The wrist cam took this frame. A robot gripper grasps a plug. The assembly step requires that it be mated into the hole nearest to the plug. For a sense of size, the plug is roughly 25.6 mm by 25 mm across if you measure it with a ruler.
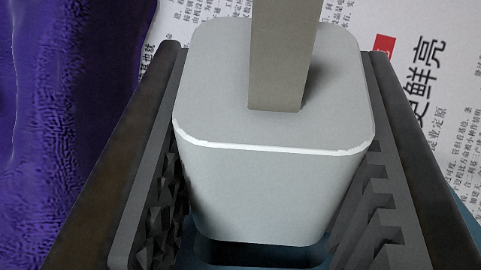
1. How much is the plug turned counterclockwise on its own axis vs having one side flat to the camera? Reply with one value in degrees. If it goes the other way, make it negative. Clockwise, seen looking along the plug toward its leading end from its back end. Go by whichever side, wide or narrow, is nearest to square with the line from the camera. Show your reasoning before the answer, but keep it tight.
Across its leading end, its midline runs from (199, 178) to (323, 187)
Square to the camera, that would run from (200, 175) to (323, 190)
So it's rolled about 4° counterclockwise
Answer: 4
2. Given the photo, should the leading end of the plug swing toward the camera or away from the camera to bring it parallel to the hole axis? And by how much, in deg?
toward, 24°
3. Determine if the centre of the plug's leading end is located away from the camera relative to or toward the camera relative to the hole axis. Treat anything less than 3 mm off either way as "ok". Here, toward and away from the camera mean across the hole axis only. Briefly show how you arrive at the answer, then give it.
Leading end at (260, 182), hole at (260, 217)
Gap along the axis ≈ 9.0 mm
Pushed straight in, it lands at (260, 217)
Its miss has a component of 0.4 px away from the camera
Scale that way ≈ 3.16 px/mm
Offset = 0.4 / 3.16 = 0.1 mm
Answer: ok
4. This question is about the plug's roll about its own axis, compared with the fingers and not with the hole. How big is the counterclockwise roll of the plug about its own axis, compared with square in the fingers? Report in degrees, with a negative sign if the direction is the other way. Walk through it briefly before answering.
Across its leading end, its midline runs from (199, 178) to (323, 187)
Square in the fingers, that would run from (199, 178) to (323, 187)
So it's rolled about 0°
Answer: 0
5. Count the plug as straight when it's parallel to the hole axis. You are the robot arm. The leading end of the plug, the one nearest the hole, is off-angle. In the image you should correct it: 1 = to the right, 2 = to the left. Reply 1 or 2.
1
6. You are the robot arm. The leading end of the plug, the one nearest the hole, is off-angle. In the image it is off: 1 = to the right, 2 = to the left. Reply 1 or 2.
2
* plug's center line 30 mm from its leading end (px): (274, 71)
